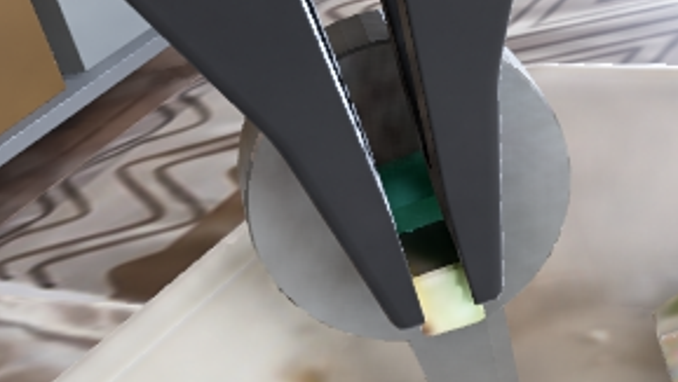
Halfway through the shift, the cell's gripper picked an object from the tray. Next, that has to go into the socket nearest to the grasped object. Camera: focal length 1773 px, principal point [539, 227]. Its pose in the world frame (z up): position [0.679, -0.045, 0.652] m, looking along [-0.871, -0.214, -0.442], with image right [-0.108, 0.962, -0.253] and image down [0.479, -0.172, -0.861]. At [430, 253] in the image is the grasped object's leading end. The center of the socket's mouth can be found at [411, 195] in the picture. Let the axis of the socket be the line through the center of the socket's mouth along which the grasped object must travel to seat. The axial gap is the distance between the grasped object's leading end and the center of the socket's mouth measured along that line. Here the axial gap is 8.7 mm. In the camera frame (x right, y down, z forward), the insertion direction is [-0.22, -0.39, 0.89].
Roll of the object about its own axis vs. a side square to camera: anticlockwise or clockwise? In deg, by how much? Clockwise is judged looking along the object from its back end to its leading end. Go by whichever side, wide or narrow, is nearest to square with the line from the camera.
1.4° clockwise
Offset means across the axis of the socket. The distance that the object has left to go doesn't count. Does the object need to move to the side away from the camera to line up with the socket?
No
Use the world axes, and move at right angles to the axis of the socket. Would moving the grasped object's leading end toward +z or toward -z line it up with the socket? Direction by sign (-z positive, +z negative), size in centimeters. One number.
-0.40
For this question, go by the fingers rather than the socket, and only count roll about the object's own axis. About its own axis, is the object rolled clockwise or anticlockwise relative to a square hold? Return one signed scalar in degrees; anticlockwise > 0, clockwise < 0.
+0.9
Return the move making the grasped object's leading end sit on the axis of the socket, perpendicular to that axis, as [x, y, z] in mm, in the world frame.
[-0.1, 0.4, 4.0]
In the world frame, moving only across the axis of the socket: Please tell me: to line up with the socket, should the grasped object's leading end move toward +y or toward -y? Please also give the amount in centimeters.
0.04 cm +y
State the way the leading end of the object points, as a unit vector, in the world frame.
[-0.95, -0.32, 0.02]
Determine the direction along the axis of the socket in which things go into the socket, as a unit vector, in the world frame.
[-0.94, -0.34, 0.00]
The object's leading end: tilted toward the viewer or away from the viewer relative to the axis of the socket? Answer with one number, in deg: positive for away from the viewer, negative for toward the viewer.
-0.9
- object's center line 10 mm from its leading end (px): [443, 291]
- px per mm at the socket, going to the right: 8.2
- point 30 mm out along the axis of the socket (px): [456, 301]
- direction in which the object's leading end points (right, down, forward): [-0.21, -0.41, 0.89]
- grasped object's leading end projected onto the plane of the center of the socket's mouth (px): [418, 224]
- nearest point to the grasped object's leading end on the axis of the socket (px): [423, 223]
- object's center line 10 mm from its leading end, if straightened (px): [444, 289]
